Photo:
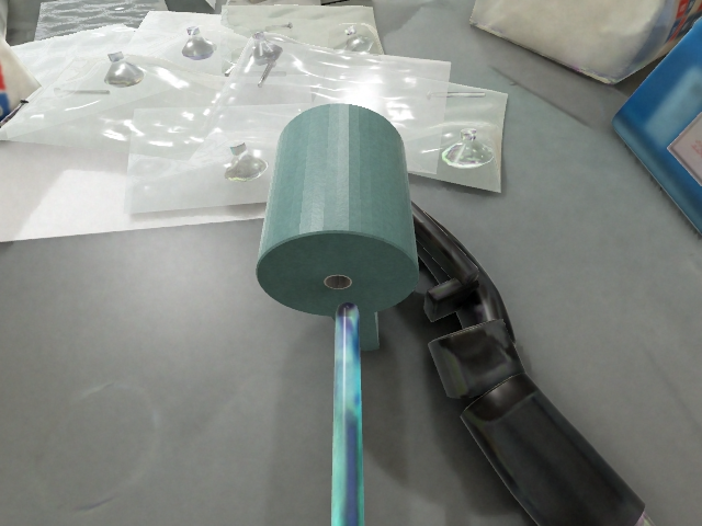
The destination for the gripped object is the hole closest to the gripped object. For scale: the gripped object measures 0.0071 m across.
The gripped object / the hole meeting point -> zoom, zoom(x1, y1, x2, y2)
zoom(260, 230, 450, 420)
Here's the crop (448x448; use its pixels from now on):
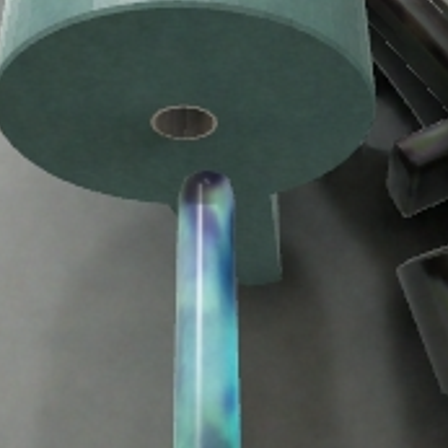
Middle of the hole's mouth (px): (184, 123)
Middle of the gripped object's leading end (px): (206, 181)
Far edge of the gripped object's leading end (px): (205, 195)
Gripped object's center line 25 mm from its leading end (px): (206, 368)
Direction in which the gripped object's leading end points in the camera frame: [-0.01, -0.78, 0.63]
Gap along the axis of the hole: 9.1 mm
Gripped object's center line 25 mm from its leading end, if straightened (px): (204, 375)
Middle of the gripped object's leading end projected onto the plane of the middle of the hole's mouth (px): (206, 121)
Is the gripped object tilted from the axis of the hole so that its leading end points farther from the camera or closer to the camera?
Farther
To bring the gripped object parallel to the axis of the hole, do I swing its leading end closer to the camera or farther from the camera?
Closer
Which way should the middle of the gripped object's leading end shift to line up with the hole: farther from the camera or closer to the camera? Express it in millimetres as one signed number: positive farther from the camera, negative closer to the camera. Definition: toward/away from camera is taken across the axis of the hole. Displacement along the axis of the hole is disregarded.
0.4
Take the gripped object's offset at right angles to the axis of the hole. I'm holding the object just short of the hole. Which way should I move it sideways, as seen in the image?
Left.
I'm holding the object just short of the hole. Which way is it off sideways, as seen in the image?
Right.
